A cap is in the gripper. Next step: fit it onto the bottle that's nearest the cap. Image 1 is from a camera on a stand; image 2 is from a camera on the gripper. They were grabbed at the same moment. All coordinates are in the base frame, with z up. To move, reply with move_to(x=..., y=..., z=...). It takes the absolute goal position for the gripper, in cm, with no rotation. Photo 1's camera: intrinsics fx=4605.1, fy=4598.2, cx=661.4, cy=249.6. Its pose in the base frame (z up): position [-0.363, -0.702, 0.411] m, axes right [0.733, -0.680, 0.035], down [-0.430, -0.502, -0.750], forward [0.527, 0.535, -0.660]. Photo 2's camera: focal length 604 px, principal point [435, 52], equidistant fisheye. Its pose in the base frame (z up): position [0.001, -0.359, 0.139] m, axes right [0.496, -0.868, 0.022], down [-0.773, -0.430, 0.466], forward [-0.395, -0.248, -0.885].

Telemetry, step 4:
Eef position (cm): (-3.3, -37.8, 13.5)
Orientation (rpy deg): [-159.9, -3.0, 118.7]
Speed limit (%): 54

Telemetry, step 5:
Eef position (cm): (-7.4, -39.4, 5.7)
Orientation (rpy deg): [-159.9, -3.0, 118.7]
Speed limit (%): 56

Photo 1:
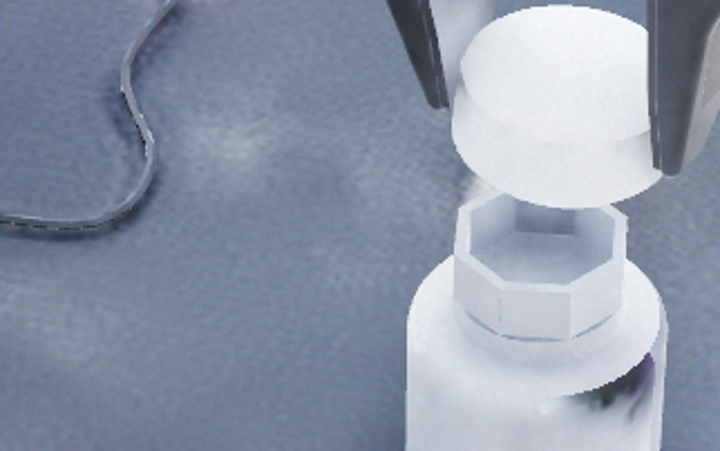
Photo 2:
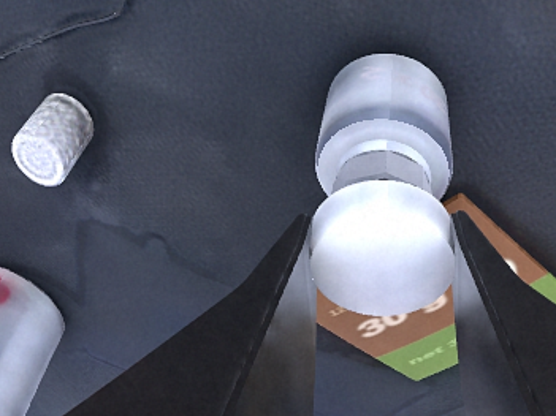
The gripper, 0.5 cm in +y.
move_to(x=-7.4, y=-38.9, z=5.7)

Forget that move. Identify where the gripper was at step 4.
(-3.3, -37.8, 13.5)

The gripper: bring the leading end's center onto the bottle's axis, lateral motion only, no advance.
move_to(x=-7.9, y=-39.6, z=5.7)
